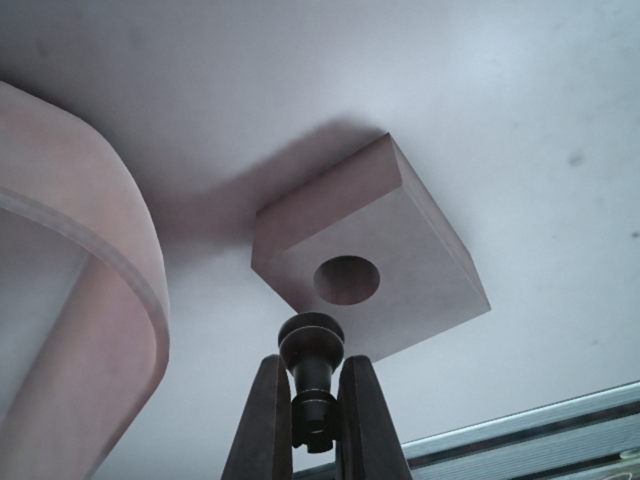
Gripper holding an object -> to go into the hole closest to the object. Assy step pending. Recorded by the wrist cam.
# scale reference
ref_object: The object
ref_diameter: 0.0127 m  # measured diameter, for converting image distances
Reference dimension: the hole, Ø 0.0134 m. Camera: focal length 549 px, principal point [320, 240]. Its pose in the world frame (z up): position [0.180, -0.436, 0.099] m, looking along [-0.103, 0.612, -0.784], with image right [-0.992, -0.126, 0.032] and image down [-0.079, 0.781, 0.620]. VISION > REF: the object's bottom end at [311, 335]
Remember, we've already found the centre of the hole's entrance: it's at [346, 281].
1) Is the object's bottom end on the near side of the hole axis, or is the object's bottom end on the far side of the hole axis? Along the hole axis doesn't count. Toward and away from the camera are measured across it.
far side
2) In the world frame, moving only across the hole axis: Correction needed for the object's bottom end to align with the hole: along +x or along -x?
-x
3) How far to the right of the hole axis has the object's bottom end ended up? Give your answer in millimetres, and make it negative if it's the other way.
-7.5
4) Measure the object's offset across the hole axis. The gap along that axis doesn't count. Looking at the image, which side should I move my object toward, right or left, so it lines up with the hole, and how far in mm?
Right, 7.5 mm
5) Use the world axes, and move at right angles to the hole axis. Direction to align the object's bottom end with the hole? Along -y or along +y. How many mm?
-y, 6.7 mm
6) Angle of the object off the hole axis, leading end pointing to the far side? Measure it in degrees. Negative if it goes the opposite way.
+4.2
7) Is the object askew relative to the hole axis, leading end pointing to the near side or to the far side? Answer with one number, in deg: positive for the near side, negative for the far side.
-4.2
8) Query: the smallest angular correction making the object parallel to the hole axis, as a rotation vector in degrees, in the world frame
[-4, 0, 0]
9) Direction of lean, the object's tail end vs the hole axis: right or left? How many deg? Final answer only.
right, 0.9 degrees
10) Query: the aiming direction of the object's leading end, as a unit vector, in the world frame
[0.00, 0.07, -1.00]
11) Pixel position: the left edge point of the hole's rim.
[312, 283]
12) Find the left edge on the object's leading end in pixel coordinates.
[277, 337]
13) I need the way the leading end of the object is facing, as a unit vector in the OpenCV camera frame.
[-0.04, -0.56, 0.83]
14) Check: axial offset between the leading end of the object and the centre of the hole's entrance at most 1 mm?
no
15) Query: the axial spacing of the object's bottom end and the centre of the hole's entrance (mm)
8.6 mm
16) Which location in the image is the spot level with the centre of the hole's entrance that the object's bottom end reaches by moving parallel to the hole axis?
[310, 303]
